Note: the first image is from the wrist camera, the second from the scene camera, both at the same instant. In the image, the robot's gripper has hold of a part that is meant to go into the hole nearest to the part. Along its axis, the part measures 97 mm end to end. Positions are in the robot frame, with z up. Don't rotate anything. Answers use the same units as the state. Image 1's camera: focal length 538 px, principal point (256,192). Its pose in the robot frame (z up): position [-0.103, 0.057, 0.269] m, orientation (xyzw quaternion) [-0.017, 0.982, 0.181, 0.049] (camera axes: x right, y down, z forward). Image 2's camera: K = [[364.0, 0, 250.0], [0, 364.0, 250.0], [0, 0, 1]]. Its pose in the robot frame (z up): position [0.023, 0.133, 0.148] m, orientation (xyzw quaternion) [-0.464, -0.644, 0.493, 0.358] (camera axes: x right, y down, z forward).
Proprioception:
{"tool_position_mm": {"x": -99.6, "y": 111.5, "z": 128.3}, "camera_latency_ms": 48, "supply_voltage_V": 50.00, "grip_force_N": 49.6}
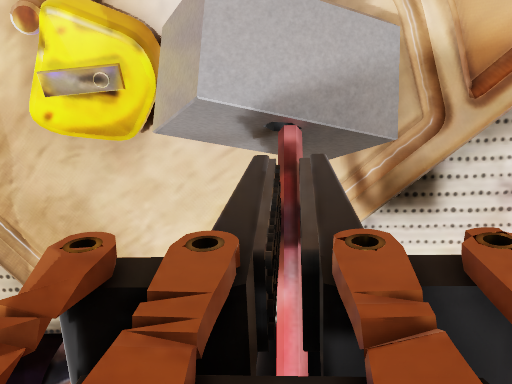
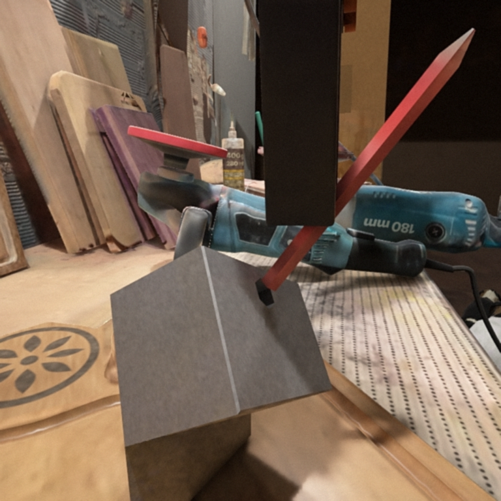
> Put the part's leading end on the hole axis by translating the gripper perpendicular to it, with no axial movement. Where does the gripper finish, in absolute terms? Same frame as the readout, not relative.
{"x": -97.0, "y": 112.4, "z": 126.7}
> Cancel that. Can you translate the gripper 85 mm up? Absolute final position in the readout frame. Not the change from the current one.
{"x": -99.6, "y": 111.5, "z": 213.3}
